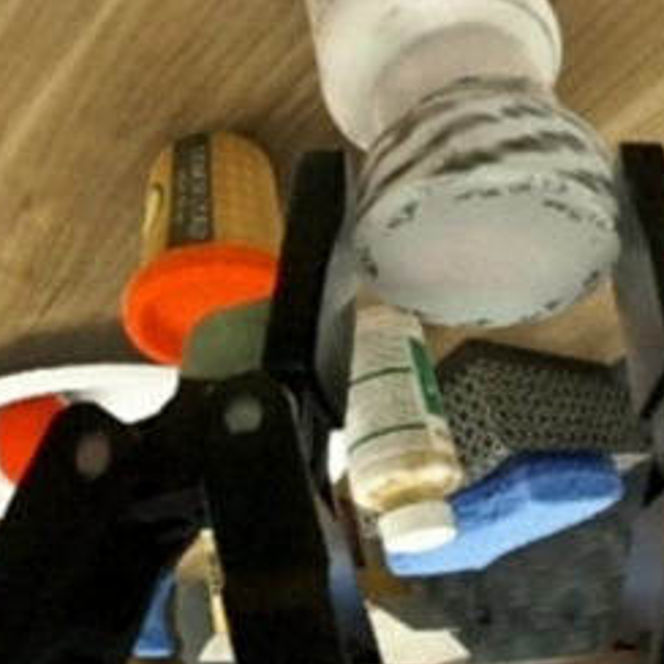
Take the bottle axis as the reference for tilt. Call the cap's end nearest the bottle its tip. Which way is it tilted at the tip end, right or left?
right

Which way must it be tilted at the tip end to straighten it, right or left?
left

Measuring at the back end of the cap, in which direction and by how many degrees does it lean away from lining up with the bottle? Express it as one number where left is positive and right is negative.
+14°
